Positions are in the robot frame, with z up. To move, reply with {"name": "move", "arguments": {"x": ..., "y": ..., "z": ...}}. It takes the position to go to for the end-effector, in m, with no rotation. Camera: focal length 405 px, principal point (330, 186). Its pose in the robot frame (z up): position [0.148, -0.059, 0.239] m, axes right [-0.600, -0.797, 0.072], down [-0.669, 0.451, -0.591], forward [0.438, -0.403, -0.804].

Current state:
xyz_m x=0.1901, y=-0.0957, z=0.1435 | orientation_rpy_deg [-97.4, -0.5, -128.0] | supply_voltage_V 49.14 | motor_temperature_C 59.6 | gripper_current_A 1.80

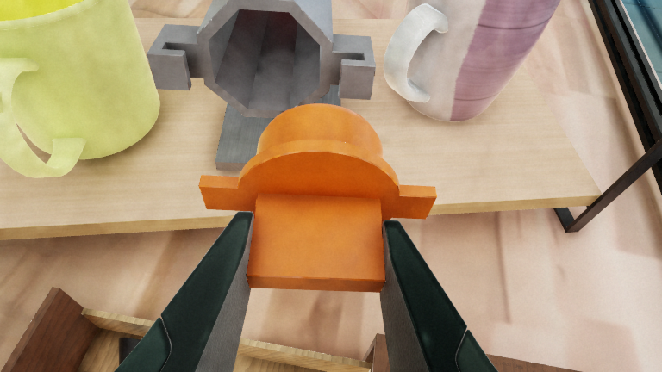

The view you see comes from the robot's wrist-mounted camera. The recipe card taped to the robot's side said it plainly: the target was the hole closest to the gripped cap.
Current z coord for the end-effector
0.1435 m

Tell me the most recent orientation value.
[-97.4, -0.5, -128.0]

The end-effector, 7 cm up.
{"name": "move", "arguments": {"x": 0.1901, "y": -0.0957, "z": 0.2135}}

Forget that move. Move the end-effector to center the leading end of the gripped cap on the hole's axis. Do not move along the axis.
{"name": "move", "arguments": {"x": 0.2027, "y": -0.0798, "z": 0.1483}}
